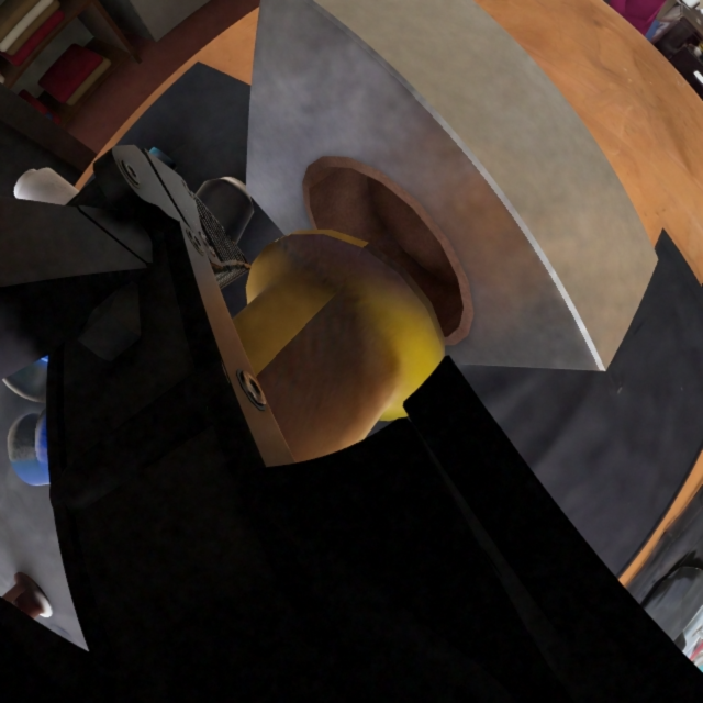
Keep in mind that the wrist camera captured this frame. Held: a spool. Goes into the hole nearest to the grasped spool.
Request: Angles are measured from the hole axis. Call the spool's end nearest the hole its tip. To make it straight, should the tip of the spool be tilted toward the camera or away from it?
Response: The tip should be tilted 29° toward the camera.
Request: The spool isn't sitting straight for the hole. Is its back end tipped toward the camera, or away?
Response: Toward
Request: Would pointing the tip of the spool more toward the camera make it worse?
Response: No
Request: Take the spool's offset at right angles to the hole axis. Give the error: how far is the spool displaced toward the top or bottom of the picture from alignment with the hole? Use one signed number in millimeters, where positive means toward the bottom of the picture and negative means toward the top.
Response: +12 mm
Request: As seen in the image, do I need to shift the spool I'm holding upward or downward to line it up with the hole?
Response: upward
